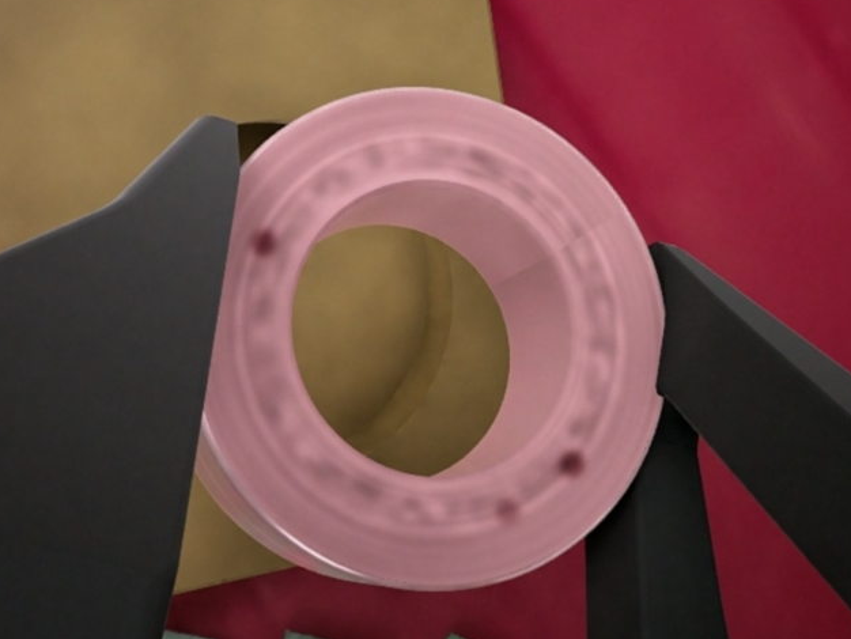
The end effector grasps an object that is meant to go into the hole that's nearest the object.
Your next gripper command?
Swing the object's tail end 14.3° toward the bottom of the picture, pivoting on its leading end. Move the object 3 mm to the left and 2 mm toward the top of the picture. Then guide it straight in.

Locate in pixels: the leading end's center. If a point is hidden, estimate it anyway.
(386, 351)

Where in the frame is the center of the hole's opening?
(279, 301)

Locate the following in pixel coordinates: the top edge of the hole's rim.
(279, 119)

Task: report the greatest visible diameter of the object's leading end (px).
449

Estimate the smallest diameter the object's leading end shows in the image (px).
426

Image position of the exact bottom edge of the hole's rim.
(279, 484)

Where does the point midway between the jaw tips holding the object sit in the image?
(424, 237)

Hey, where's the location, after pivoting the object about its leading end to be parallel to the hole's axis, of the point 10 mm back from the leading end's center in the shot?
(417, 366)

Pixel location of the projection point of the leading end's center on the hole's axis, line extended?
(351, 334)

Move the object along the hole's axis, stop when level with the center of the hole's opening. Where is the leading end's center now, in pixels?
(307, 315)
